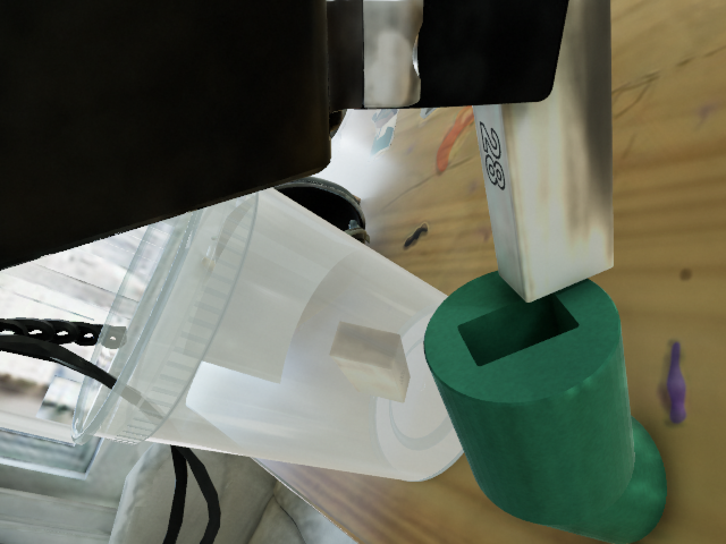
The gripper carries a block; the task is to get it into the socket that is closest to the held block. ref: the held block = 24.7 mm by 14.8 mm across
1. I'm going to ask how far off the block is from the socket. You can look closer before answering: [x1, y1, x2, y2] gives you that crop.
[310, 30, 720, 440]
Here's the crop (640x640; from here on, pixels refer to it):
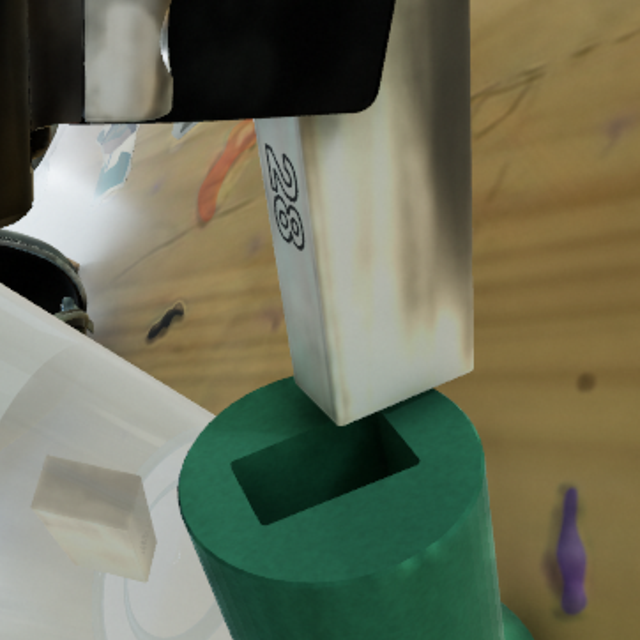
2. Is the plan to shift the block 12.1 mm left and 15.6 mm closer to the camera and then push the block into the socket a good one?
No. Swing the block's rear end 5° left and 2° closer to the camera, pivoting on its leading end. Roll it 7° clockwise, as seen from its rear end. Then make that move, and guide it straight in.
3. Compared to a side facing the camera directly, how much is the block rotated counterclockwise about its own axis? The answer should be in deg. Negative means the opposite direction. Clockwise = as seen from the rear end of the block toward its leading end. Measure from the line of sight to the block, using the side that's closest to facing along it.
30
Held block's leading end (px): (381, 378)
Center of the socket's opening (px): (320, 462)
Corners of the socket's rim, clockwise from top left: (228, 462), (373, 403), (422, 462), (261, 527)
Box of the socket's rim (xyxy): [228, 403, 422, 527]
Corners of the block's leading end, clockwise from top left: (293, 384), (420, 331), (476, 371), (339, 430)
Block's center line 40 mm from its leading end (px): (362, 151)
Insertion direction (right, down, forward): [0.34, 0.76, 0.56]
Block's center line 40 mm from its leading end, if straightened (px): (340, 161)
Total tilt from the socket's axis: 5°
